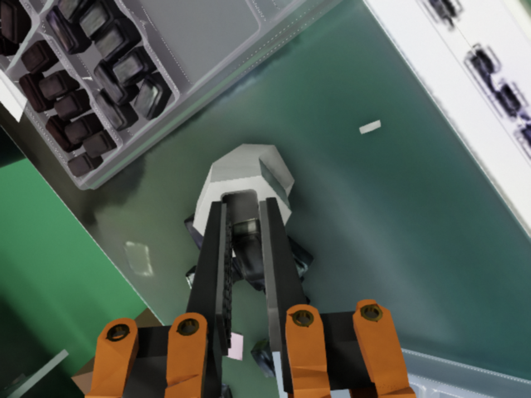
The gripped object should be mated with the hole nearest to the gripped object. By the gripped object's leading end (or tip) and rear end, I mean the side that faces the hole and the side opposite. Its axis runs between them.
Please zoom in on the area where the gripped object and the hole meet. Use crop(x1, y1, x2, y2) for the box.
crop(180, 170, 330, 320)
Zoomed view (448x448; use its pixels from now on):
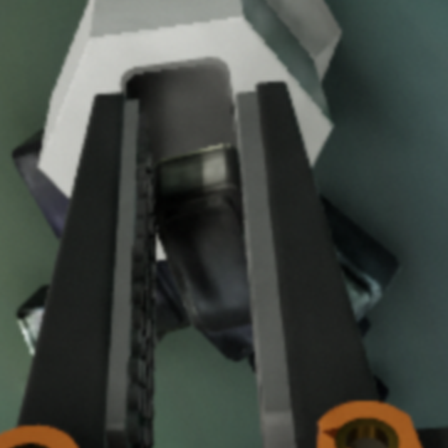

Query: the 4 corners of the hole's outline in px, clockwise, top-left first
(122, 75), (223, 61), (245, 214), (150, 227)

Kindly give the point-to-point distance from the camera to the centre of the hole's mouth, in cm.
20.5 cm

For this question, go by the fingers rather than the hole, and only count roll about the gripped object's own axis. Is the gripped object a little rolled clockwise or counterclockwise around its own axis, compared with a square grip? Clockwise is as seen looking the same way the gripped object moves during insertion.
Counterclockwise

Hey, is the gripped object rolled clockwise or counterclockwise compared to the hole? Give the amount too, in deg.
8 degrees counterclockwise

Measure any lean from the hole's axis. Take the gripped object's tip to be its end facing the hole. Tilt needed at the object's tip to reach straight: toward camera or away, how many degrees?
Away, 7°

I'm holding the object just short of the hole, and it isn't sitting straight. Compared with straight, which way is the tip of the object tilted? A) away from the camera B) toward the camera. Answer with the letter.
B

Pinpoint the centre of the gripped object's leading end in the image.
(214, 217)

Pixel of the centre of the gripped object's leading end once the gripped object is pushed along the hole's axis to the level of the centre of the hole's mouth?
(210, 167)

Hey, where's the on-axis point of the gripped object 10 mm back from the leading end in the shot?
(216, 257)

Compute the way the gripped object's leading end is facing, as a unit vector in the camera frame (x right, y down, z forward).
[-0.06, -0.52, 0.85]

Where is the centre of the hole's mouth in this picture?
(186, 147)

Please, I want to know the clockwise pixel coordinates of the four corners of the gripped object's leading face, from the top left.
(146, 161), (236, 139), (278, 269), (194, 289)

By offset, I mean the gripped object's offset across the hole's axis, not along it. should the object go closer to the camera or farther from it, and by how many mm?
closer to the camera, 4.2 mm

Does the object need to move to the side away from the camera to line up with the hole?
No
